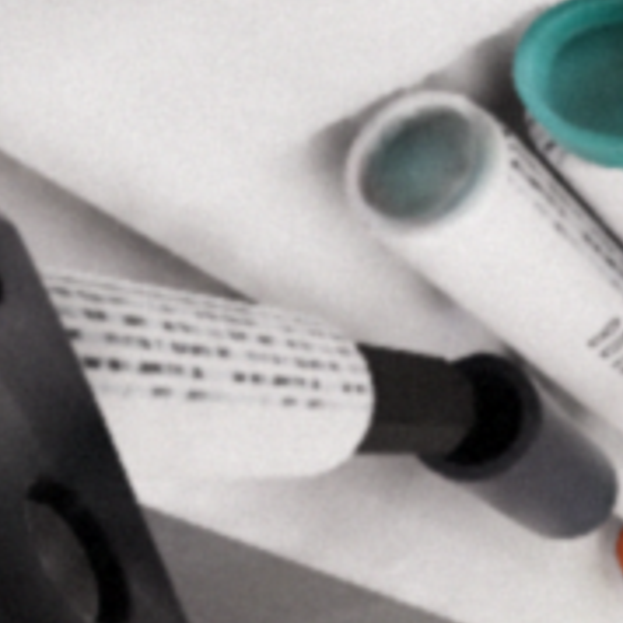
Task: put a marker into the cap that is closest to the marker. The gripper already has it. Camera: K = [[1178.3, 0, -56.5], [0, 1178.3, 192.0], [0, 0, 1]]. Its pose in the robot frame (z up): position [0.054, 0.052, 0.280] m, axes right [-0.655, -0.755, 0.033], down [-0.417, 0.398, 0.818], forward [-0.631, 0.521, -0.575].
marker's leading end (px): (424, 405)
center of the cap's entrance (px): (470, 415)
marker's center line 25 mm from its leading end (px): (346, 398)
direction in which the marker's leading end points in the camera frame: [0.67, 0.16, 0.72]
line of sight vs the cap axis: 26°
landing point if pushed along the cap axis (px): (480, 447)
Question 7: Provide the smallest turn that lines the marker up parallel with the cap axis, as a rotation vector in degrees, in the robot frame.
[0, 15, -4]
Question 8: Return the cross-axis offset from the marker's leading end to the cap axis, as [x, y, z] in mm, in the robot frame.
[0.0, 0.1, -5.1]
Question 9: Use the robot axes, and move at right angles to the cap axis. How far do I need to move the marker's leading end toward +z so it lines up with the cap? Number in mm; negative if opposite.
-5.1
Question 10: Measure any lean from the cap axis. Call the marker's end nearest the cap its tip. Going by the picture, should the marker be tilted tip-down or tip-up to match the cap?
tip-down
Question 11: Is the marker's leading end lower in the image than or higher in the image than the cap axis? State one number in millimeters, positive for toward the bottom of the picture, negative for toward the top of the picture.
+5.1
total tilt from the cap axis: 16°
